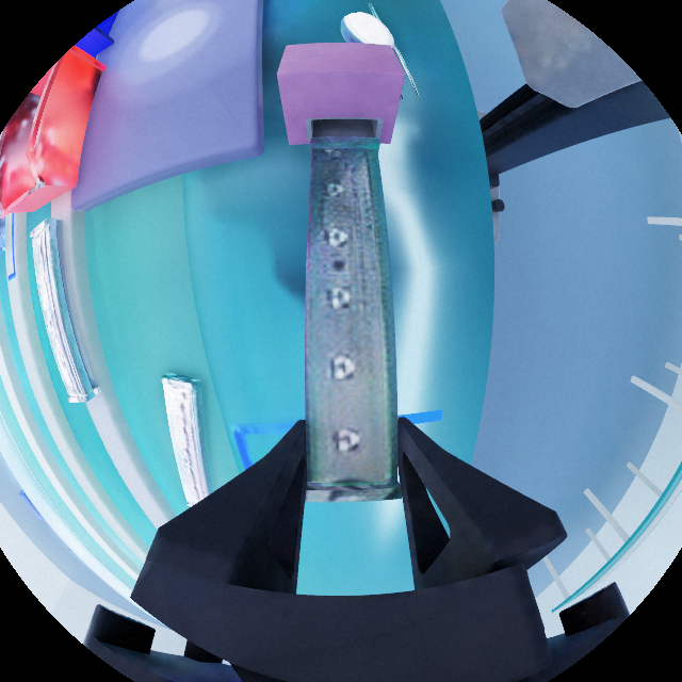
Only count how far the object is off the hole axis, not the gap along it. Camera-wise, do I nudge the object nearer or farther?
farther
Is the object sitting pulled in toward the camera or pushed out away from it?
Pulled in toward the camera, 2.8 mm.
